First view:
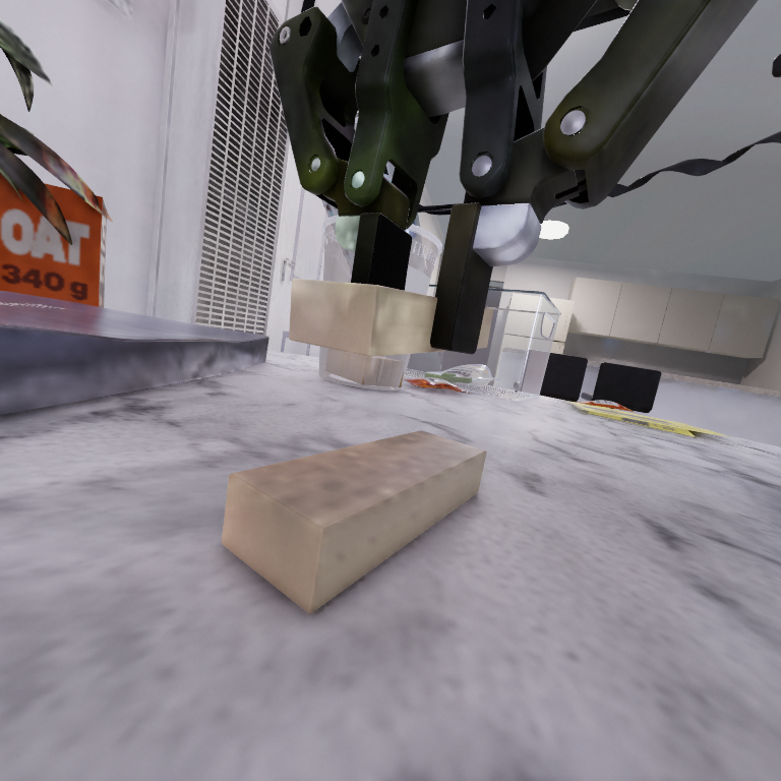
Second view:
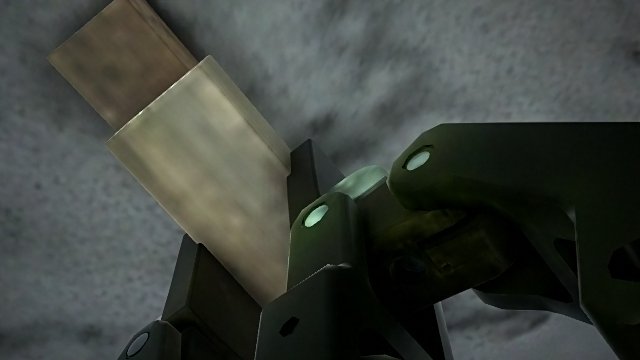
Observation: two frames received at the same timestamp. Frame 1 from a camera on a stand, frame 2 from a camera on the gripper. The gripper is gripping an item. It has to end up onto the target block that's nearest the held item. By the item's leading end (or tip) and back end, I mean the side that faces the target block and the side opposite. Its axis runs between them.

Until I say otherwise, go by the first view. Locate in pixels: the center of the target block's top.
(392, 458)

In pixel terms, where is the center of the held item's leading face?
(409, 344)

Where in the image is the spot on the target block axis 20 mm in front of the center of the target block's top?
(405, 382)

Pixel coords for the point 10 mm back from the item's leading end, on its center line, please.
(413, 312)

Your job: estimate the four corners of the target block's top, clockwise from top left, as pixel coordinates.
(225, 472), (420, 429), (488, 451), (323, 531)

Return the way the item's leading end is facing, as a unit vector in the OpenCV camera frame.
[-0.11, 0.97, 0.22]

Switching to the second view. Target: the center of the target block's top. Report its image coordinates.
(188, 141)

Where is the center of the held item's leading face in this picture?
(278, 218)

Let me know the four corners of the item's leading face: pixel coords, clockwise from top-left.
(123, 126), (210, 53), (420, 302), (336, 359)

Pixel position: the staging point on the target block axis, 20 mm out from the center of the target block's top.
(179, 171)

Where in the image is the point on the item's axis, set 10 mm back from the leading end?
(276, 236)

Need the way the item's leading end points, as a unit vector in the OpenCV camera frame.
[0.00, -0.33, 0.95]

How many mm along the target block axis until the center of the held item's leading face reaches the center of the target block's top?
29.5 mm

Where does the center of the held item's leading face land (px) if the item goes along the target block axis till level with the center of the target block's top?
(276, 168)

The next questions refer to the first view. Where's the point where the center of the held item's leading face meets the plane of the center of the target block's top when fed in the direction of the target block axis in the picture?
(393, 435)

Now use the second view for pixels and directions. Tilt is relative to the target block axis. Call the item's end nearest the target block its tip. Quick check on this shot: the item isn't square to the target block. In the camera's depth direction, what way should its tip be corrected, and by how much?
Toward the camera, 4°

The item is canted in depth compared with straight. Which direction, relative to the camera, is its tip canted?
Away from the camera

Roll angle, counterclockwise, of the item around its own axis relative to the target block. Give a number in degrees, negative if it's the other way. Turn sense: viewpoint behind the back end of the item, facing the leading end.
1

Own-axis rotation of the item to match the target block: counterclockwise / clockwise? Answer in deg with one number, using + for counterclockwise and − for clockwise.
-1

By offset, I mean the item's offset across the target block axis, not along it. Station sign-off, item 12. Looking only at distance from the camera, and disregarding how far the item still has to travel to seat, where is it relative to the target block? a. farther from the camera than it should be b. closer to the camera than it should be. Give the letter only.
a

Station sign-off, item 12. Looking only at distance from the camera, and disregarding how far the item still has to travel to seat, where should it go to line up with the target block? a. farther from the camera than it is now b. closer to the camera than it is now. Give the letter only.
b

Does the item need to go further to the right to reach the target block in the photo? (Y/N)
N

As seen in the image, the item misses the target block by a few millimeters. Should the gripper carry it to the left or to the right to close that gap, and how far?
To the left, 23.8 mm
